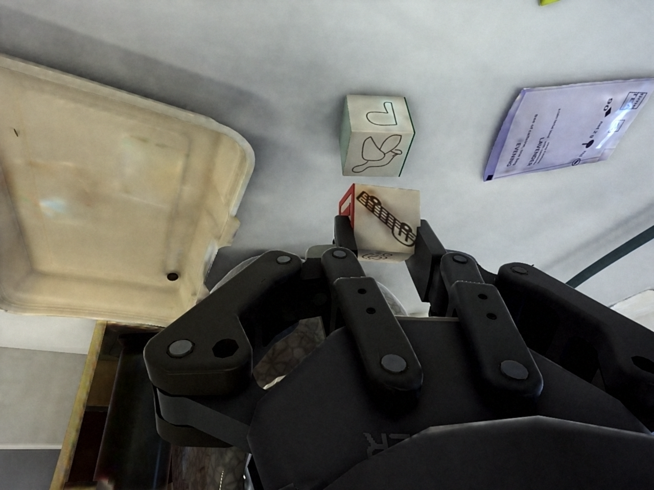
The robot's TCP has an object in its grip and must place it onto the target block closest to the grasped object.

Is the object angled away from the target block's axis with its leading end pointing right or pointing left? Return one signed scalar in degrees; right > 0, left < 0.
12
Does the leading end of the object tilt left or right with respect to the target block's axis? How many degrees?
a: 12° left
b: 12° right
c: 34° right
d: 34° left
b
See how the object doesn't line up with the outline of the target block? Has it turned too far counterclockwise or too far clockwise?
clockwise
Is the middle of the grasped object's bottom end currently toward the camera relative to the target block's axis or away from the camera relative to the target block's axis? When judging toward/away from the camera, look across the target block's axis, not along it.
Away
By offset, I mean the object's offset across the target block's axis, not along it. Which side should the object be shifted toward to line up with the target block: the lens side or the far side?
the lens side
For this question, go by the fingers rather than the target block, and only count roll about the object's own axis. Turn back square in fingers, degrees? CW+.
-7°
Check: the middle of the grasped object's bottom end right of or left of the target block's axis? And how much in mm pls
4.0 mm left
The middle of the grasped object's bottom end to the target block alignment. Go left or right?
Right
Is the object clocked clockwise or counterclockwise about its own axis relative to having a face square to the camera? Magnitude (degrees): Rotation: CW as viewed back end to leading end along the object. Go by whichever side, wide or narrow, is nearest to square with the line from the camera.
17° clockwise
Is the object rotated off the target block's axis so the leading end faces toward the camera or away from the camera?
Toward
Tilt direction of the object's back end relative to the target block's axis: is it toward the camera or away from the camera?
Away
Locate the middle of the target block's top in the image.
(377, 155)
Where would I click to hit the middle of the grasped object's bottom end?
(377, 196)
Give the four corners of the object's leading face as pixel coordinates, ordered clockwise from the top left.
(352, 182), (420, 190), (397, 208), (339, 202)
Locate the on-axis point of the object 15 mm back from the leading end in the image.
(376, 227)
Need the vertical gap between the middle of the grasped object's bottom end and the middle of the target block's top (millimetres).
24.5
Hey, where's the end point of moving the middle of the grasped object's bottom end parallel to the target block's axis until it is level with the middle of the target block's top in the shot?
(370, 160)
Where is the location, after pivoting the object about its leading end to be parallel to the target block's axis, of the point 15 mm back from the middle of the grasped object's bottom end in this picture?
(382, 221)
